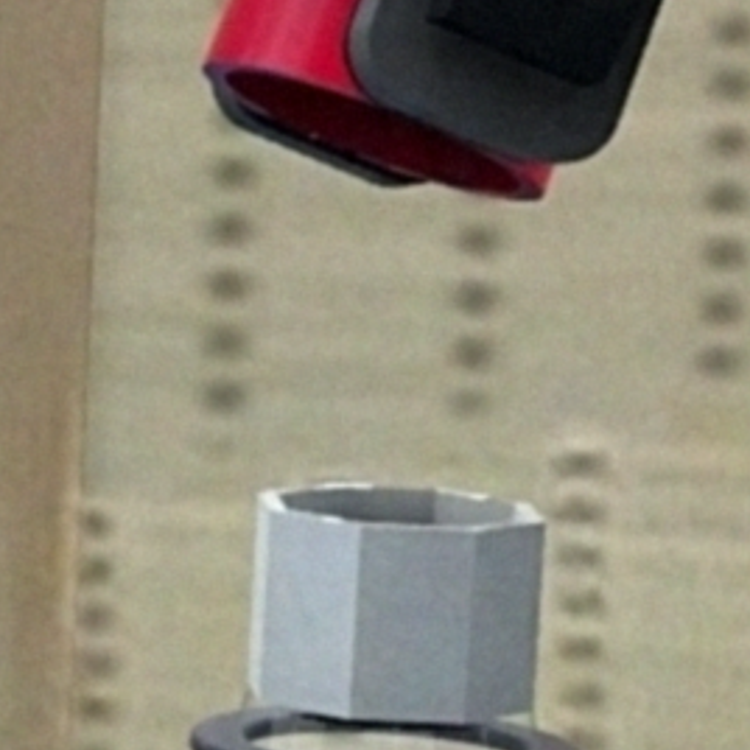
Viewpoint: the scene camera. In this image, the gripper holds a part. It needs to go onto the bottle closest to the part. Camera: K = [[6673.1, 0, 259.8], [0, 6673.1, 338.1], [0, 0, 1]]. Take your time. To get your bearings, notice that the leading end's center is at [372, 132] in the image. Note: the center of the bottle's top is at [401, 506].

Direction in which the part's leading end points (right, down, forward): [-0.35, 0.93, -0.12]
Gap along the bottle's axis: 31.2 mm
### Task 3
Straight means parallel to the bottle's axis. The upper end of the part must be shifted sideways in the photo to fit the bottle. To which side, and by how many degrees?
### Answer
Left, 17°
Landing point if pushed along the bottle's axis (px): [349, 510]
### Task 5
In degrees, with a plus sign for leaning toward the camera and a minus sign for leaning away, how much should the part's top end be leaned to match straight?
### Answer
+15°
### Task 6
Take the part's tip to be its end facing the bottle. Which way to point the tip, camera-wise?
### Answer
Away from the camera.
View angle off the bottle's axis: 82 degrees
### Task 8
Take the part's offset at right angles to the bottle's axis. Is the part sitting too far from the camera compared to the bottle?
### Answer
No
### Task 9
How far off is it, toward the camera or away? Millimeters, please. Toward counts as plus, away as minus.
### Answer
+3.7 mm
